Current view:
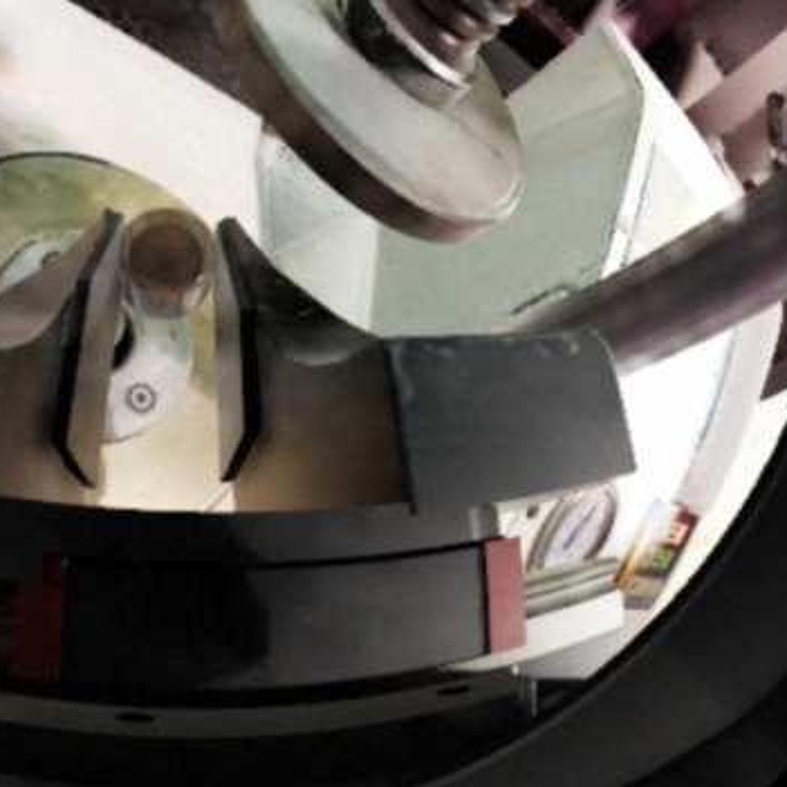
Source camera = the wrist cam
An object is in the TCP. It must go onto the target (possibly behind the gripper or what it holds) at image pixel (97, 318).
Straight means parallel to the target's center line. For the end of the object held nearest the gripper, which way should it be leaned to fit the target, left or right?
right
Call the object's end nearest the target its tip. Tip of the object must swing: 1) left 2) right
1
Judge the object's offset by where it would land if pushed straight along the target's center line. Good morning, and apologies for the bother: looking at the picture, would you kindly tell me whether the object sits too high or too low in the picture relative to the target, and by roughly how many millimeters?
Too high, by 4 mm
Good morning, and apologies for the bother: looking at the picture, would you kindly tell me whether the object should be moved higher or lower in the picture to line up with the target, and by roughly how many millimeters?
Lower, by 4 mm
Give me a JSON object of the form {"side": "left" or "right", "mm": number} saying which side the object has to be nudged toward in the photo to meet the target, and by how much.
{"side": "left", "mm": 9}
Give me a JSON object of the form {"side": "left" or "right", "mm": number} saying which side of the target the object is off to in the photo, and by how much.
{"side": "right", "mm": 9}
